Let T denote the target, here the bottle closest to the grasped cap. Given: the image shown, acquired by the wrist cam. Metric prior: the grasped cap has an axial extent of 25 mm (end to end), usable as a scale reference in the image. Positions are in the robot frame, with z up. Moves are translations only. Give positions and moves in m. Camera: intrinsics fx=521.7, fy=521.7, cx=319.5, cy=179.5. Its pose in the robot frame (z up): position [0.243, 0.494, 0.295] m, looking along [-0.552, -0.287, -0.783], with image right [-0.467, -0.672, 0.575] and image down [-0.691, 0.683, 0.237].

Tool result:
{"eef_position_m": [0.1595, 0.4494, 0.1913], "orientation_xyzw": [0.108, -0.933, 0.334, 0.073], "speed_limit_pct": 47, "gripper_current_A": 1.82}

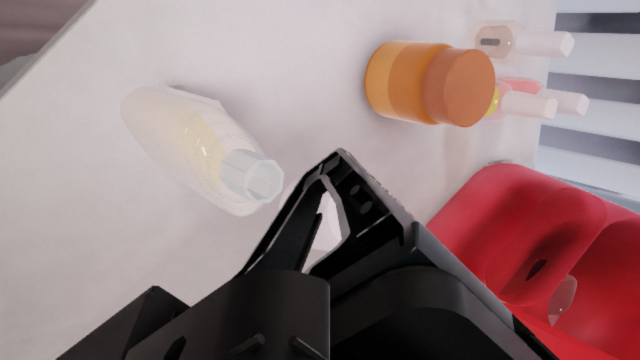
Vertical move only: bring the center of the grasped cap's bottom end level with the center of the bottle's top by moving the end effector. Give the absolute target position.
[0.1595, 0.4494, 0.1549]
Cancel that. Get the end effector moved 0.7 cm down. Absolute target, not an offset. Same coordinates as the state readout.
[0.1595, 0.4494, 0.1843]
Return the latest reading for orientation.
[0.108, -0.933, 0.334, 0.073]
